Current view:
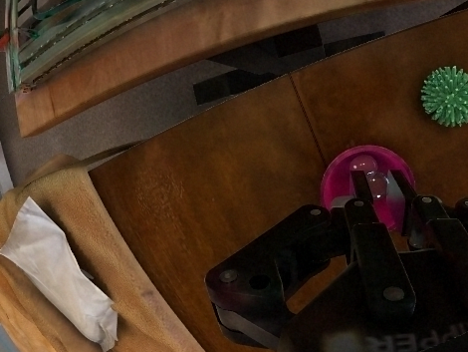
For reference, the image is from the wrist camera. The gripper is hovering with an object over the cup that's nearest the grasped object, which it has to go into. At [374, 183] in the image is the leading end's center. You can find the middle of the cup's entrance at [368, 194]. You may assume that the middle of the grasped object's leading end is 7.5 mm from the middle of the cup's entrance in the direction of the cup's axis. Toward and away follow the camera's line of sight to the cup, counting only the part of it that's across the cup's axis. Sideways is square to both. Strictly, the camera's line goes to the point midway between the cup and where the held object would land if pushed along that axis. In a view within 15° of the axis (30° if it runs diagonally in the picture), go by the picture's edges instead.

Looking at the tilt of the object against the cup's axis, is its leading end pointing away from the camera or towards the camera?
towards

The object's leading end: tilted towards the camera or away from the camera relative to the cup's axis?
towards
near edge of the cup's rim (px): [351, 154]

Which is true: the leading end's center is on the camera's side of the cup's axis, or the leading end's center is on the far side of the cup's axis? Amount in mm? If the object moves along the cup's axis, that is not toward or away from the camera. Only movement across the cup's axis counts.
8.0 mm to the camera's side
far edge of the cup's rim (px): [384, 231]
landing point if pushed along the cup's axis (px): [372, 179]
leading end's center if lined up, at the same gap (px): [370, 199]
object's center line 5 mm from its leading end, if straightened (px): [375, 185]
